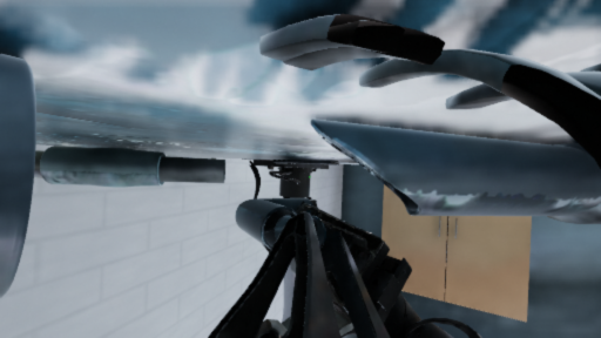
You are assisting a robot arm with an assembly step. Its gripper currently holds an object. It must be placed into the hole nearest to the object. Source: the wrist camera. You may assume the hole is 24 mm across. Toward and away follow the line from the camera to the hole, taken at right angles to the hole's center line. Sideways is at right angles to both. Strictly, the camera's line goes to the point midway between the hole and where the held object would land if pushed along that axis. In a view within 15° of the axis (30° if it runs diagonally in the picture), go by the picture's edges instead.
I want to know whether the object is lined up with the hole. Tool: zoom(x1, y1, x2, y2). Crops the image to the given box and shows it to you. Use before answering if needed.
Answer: zoom(220, 180, 340, 300)
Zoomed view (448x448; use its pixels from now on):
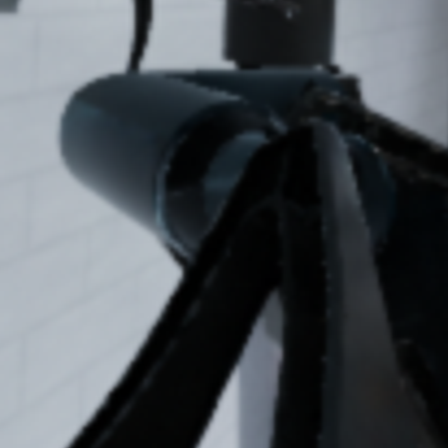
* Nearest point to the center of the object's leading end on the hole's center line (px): (242, 188)
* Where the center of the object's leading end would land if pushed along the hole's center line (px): (239, 187)
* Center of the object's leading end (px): (250, 192)
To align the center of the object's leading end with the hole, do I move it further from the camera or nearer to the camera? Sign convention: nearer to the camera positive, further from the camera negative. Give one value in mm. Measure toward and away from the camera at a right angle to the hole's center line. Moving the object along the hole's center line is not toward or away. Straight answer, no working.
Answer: 1.7
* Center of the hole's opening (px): (231, 183)
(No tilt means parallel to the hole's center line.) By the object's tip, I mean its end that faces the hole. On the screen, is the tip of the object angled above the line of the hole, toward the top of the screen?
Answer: No
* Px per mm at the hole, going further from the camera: 5.2
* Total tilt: 12°
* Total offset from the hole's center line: 1.7 mm
